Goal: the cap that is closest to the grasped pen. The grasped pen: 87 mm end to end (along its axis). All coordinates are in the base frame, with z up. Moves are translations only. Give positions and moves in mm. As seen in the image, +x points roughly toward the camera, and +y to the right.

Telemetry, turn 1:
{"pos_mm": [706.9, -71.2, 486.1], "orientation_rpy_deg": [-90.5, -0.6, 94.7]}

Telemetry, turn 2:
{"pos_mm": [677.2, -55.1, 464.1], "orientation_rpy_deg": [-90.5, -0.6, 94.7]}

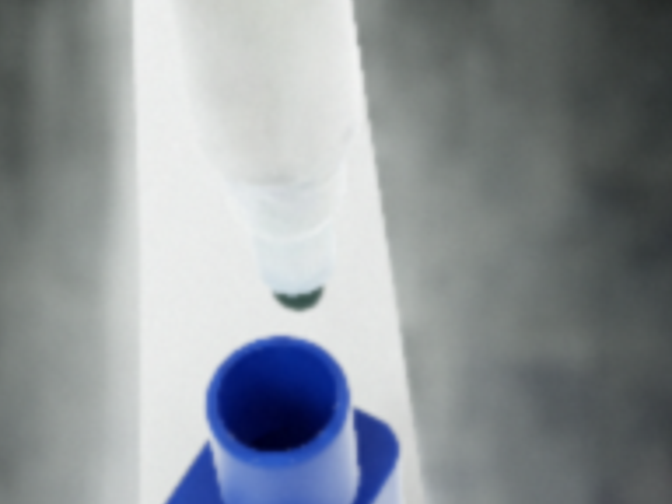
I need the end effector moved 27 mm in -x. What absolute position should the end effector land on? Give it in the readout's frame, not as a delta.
[650.2, -55.1, 464.1]
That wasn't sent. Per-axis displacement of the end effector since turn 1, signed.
[-29.7, 16.1, -22.0]
